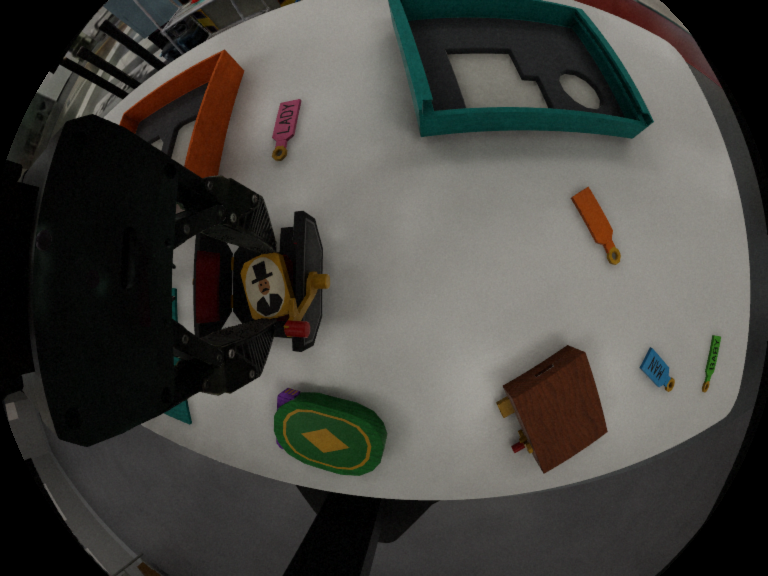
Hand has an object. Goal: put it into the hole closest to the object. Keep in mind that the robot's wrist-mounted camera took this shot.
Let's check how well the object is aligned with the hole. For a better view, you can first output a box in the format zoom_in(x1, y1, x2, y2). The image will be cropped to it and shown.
zoom_in(220, 220, 340, 340)
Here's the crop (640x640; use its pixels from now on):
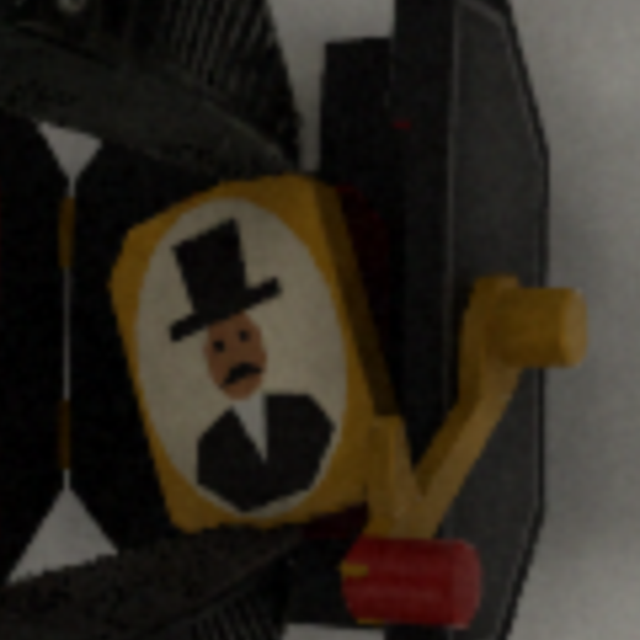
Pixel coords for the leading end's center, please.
(263, 357)
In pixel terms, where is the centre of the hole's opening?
(263, 360)
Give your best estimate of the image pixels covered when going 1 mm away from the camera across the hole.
5.7
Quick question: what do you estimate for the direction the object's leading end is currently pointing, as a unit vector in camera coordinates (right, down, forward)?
[0.17, 0.01, 0.99]
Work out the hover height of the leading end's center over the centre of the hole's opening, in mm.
4 mm
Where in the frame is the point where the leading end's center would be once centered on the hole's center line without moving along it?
(250, 360)
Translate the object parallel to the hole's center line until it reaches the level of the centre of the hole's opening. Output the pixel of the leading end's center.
(276, 358)
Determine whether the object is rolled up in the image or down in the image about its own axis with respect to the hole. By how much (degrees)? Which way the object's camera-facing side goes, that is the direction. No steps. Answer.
up, 19 deg
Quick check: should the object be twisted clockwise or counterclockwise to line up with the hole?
clockwise
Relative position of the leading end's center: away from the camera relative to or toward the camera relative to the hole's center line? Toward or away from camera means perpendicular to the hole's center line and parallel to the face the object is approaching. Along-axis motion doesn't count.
toward
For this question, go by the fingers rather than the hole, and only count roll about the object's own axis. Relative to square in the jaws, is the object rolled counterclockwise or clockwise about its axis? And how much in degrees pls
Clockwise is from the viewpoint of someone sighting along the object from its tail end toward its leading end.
counterclockwise, 20 deg
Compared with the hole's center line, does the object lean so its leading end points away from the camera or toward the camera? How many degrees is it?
toward, 1 deg
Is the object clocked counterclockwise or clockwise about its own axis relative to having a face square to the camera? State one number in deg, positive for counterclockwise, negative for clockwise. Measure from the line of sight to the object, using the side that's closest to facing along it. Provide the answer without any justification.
20
